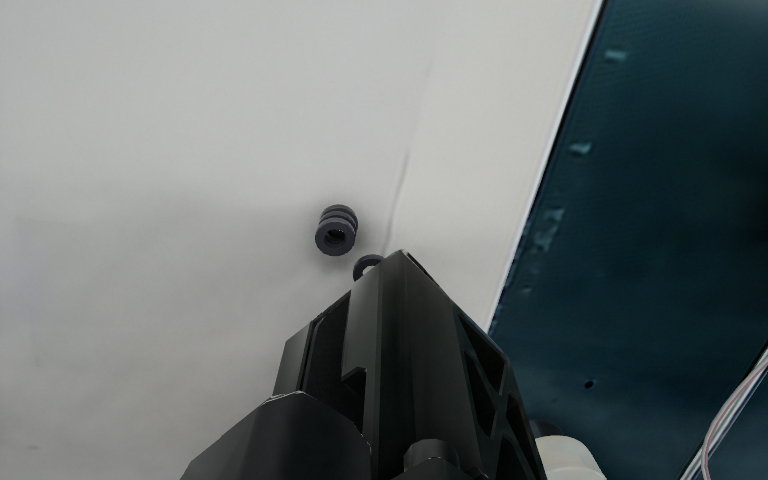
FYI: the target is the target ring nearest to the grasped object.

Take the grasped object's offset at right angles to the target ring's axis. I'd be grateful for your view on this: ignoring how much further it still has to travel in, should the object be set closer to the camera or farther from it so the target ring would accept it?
closer
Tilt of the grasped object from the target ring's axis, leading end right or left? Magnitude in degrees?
5 degrees right
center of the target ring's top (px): x=335, y=239
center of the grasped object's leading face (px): x=372, y=271
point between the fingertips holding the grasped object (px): x=378, y=276
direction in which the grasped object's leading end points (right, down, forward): [0.00, -0.43, 0.90]
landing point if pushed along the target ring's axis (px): x=372, y=266
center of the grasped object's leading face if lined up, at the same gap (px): x=335, y=243
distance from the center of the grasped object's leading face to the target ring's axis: 11.7 mm
